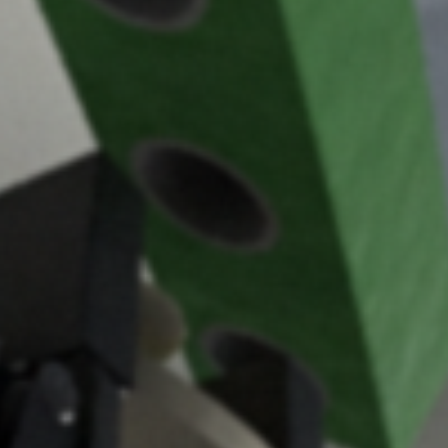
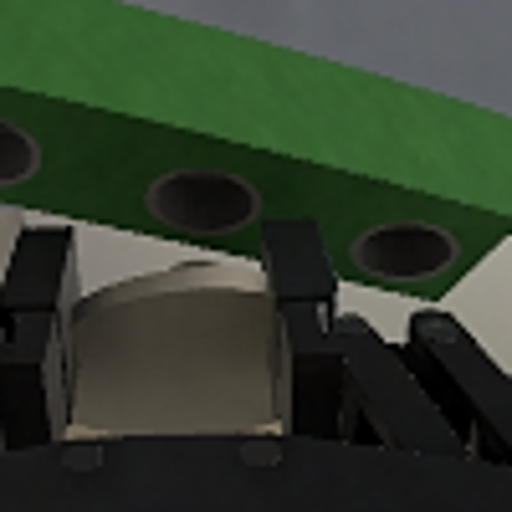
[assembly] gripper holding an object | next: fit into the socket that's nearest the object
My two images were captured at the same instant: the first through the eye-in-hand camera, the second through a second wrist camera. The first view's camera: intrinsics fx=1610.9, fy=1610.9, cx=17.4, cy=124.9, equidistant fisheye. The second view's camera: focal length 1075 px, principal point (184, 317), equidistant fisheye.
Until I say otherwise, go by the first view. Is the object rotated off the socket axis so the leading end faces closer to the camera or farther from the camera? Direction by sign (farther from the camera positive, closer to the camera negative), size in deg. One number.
-4.2
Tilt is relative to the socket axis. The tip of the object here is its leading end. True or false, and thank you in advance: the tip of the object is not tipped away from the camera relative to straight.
True
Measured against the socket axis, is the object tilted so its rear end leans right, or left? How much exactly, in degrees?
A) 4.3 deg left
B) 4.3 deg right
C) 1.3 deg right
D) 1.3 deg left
B
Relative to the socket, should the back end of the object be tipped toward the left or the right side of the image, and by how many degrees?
Toward the left side, 4.3 degrees
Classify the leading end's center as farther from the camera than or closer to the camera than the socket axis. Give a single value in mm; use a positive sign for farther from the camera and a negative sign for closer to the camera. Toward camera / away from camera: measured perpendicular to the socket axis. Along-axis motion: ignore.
0
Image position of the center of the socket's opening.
(203, 196)
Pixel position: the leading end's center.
(142, 286)
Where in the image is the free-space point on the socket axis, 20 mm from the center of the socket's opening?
(102, 349)
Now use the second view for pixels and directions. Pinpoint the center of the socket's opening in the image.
(203, 202)
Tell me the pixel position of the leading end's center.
(197, 271)
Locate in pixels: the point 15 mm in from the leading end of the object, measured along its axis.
(201, 364)
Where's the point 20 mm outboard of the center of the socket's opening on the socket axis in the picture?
(194, 319)
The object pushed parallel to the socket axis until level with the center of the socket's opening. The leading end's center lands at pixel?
(202, 202)
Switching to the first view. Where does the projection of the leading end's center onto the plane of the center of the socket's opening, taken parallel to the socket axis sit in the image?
(202, 195)
